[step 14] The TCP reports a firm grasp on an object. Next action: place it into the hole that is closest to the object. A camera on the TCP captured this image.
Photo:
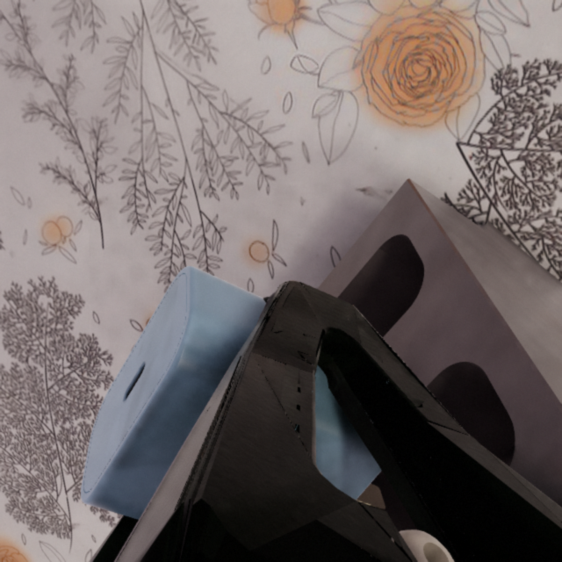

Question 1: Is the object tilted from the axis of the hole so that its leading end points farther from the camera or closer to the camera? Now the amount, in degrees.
closer, 2°
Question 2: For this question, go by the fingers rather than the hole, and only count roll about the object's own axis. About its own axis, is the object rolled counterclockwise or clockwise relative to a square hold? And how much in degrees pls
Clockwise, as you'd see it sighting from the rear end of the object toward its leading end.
counterclockwise, 5°
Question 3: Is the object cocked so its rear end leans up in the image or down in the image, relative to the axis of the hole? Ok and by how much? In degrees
down, 4°
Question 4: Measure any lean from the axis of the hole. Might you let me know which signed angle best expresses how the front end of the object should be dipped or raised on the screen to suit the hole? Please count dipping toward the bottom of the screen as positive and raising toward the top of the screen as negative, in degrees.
+4°
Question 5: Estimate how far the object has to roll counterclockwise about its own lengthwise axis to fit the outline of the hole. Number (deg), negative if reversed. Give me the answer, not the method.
-1
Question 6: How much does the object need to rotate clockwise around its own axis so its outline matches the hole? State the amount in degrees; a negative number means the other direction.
1
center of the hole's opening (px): (416, 471)
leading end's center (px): (399, 480)
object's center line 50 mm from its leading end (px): (173, 396)
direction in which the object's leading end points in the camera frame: [0.85, 0.40, 0.35]
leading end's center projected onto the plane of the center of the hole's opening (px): (410, 485)
